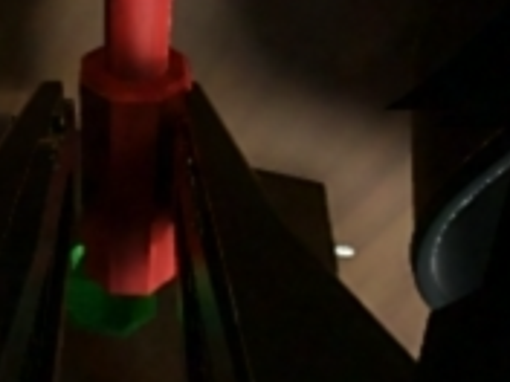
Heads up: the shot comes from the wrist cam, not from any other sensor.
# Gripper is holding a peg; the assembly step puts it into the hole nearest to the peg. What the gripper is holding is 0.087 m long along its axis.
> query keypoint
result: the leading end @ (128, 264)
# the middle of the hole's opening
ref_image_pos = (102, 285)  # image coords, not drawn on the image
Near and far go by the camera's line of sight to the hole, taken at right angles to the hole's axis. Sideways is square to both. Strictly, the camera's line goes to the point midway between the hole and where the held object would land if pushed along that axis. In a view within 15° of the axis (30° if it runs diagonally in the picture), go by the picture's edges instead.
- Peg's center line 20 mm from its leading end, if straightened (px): (169, 181)

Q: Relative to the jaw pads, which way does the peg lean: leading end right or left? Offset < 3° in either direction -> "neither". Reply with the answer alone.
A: neither

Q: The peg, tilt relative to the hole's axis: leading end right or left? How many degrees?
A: 17° right

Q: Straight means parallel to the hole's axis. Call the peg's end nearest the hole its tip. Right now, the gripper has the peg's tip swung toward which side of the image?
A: Right
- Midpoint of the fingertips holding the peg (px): (132, 112)
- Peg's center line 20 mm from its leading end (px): (131, 163)
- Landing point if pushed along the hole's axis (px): (116, 289)
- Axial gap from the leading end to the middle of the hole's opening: 7 mm
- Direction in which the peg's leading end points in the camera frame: [0.00, 0.71, 0.71]

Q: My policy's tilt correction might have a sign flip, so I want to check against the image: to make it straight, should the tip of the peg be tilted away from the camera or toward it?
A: The tip should be tilted away from the camera.

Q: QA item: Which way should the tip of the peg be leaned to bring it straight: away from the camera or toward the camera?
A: The tip should be leaned 2° away from the camera.
